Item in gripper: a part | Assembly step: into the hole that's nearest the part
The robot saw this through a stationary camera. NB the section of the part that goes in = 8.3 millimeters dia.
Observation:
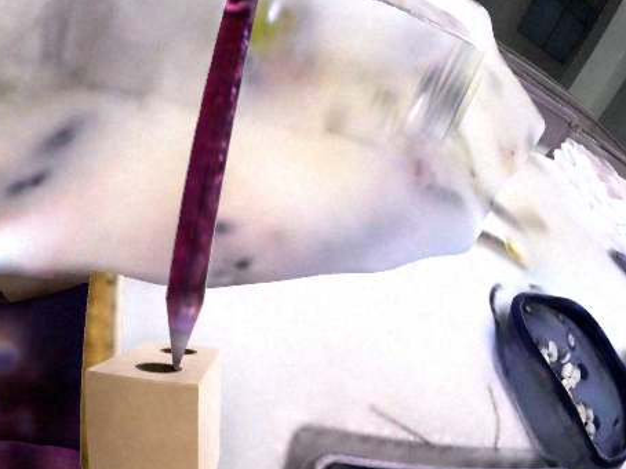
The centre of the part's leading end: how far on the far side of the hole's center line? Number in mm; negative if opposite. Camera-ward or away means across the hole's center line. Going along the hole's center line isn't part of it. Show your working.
Leading end at x=175, y=368, hole at x=158, y=367
Gap along the axis ≈ 1.0 mm
Pushed straight in, it lands at x=175, y=373
Its miss has a component of 4.5 px towards the camera
Scale that way ≈ 1.05 px/mm
Offset = 4.5 / 1.05 = 4.3 mm
Answer: -4.3
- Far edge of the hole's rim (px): x=159, y=363
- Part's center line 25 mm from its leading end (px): x=191, y=253
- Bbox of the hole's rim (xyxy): [139, 363, 178, 372]
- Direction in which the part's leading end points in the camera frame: [-0.13, 0.97, -0.22]
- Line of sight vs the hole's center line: 77 degrees
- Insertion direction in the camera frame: [-0.04, 0.98, -0.22]
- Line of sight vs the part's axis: 76 degrees
